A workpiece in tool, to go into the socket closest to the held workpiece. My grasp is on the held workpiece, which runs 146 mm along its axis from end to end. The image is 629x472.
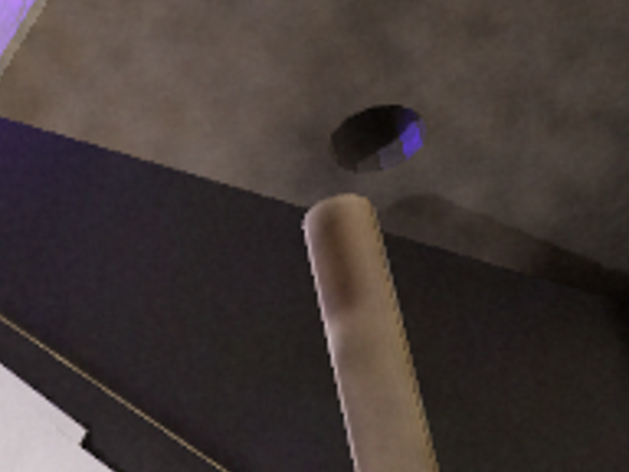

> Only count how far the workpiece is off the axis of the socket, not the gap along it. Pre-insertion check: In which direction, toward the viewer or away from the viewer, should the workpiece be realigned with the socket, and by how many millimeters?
Toward the viewer, 4.8 mm
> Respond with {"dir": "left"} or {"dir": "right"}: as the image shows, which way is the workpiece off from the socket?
{"dir": "left"}
